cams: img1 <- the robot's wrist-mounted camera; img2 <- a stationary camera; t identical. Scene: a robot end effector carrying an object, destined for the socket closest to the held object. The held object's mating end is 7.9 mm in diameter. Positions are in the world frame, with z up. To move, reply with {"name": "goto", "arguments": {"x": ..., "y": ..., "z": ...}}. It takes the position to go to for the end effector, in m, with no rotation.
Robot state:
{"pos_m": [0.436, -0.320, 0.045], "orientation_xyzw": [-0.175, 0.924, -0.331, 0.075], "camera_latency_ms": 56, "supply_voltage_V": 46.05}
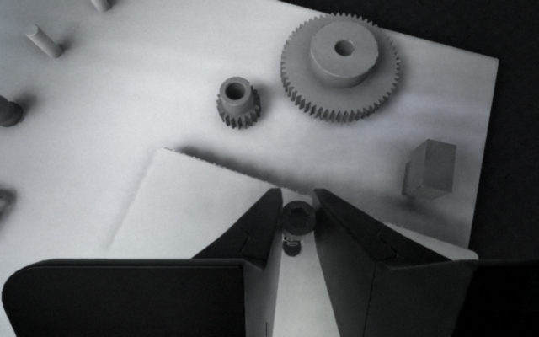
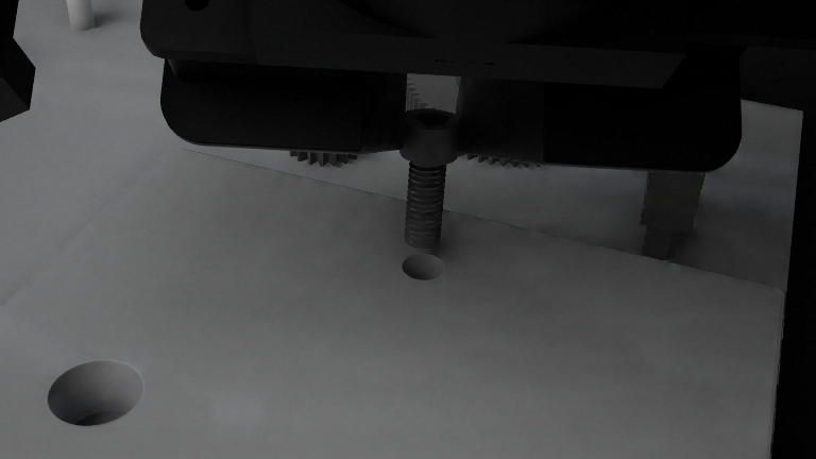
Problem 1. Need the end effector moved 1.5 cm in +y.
{"name": "goto", "arguments": {"x": 0.436, "y": -0.305, "z": 0.045}}
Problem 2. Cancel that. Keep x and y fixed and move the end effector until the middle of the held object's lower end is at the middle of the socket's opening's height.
{"name": "goto", "arguments": {"x": 0.436, "y": -0.320, "z": 0.041}}
